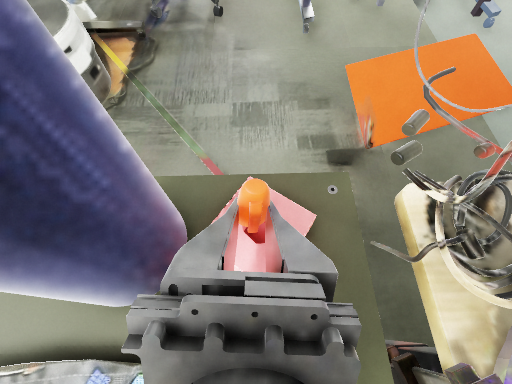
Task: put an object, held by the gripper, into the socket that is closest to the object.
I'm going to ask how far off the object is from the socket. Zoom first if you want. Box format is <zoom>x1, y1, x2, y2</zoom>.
<zoom>190, 160, 300, 270</zoom>
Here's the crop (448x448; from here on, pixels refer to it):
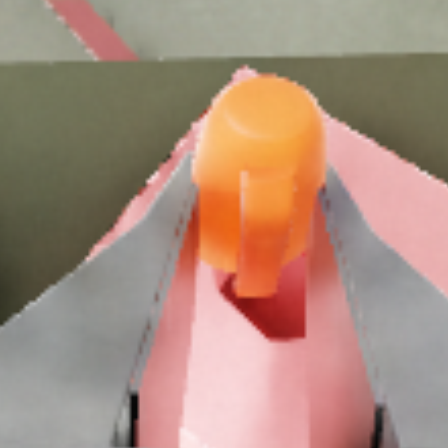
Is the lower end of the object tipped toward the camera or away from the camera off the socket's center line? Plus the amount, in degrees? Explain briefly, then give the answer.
If it were straight, the object would be seen about 22° from end-on
It's seen about 20° from end-on
Its tail end leans 22 - 20 = 2° toward the camera, so its lower end points away from the camera
=> Away, 2°
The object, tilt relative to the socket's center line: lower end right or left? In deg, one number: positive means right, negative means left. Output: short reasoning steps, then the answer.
Lower end at (250, 236)
50 mm back along its center line: (269, 112)
If it were straight, that would be at (239, 101)
The difference has a component of 29.3 px right
At about 7.21 px/mm, that's 29.3 / 7.21 = 4.1 mm
Its tail end leans asin(4.1 / 50) = 5° that way, so its lower end points left
=> -5
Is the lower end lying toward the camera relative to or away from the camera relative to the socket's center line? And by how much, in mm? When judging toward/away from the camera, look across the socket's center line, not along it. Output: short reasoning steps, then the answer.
Lower end at (250, 236), socket at (281, 273)
Gap along the axis ≈ 6.8 mm
Pushed straight in, it lands at (251, 249)
Its miss has a component of 25.7 px away from the camera
Scale that way ≈ 5.08 px/mm
Offset = 25.7 / 5.08 = 5.1 mm
=> Away, 5.1 mm
